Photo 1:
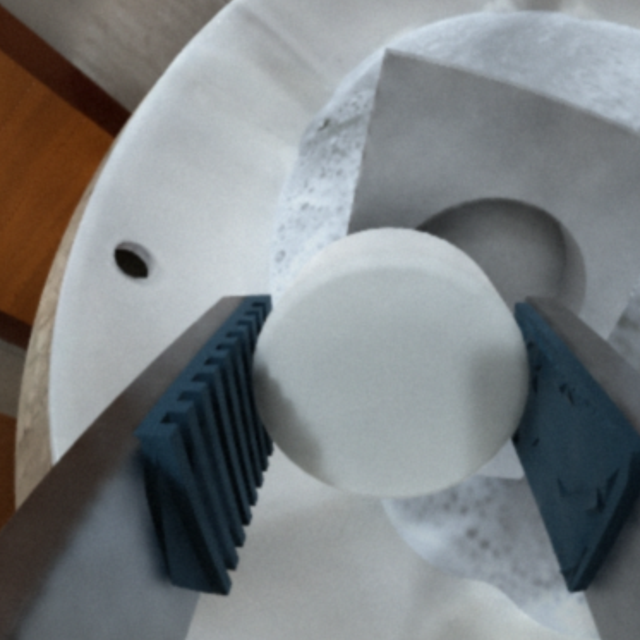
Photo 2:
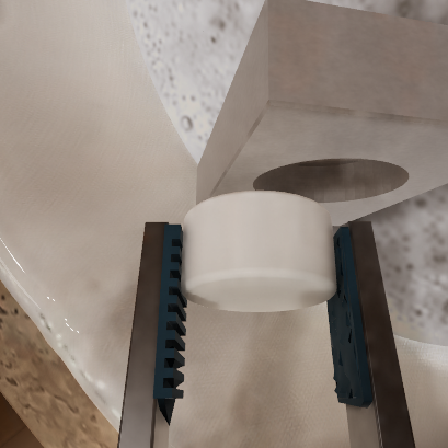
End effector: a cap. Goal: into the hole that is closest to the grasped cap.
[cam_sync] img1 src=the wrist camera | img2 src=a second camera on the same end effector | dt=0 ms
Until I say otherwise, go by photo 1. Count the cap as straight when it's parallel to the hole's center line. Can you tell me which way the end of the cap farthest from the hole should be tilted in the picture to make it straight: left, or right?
Left

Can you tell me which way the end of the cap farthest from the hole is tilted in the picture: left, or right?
Right

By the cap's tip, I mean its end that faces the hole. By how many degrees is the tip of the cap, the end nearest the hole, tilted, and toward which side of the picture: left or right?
3° to the left

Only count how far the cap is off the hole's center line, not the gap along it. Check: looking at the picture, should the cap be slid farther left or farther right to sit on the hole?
Farther right

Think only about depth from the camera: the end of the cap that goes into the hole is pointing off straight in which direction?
Away from the camera

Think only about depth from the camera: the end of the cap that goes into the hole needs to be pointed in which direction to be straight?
Toward the camera
